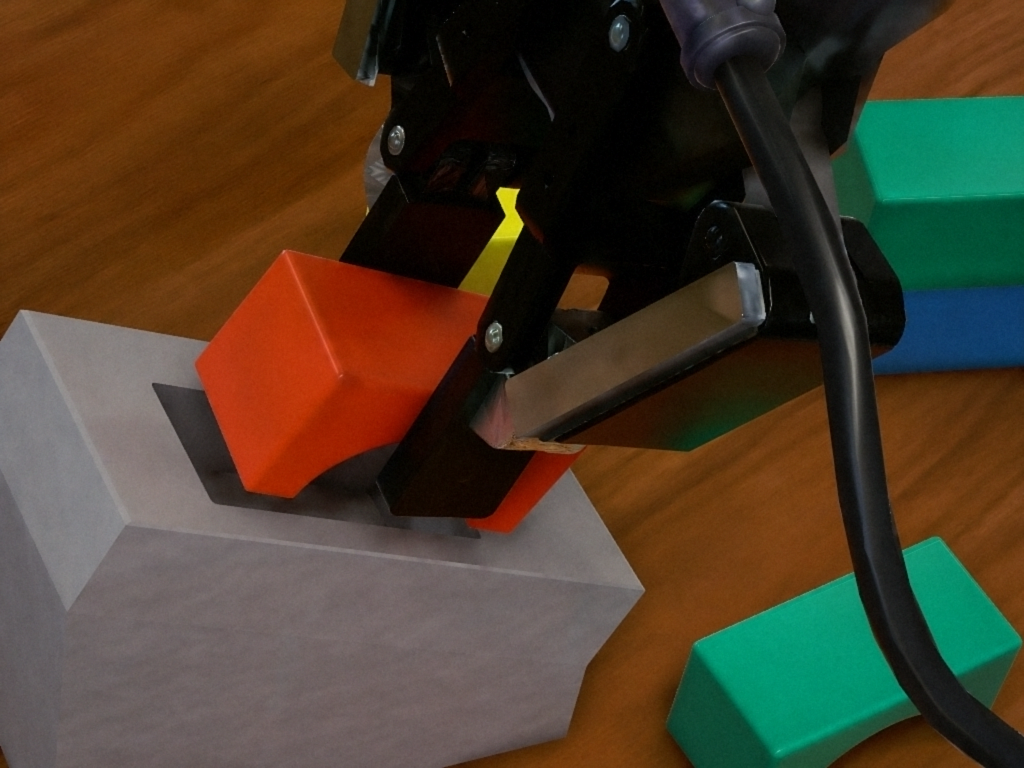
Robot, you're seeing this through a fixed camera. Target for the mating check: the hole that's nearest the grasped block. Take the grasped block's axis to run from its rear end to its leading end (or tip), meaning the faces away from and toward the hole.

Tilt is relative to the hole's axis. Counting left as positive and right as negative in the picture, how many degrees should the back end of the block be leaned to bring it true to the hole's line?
5°
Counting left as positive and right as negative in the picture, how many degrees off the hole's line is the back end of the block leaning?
-5°
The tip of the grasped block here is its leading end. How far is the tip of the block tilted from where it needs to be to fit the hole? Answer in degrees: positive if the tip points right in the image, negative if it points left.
-5°
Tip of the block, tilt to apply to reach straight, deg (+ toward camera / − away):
3°
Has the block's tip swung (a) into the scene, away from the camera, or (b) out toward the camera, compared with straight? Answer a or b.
a
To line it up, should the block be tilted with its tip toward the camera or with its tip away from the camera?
Tilt it 3° with its tip toward the camera.
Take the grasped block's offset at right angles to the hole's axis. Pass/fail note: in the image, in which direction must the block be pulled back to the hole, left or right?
Left
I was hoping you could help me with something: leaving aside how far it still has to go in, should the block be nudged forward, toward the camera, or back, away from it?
back
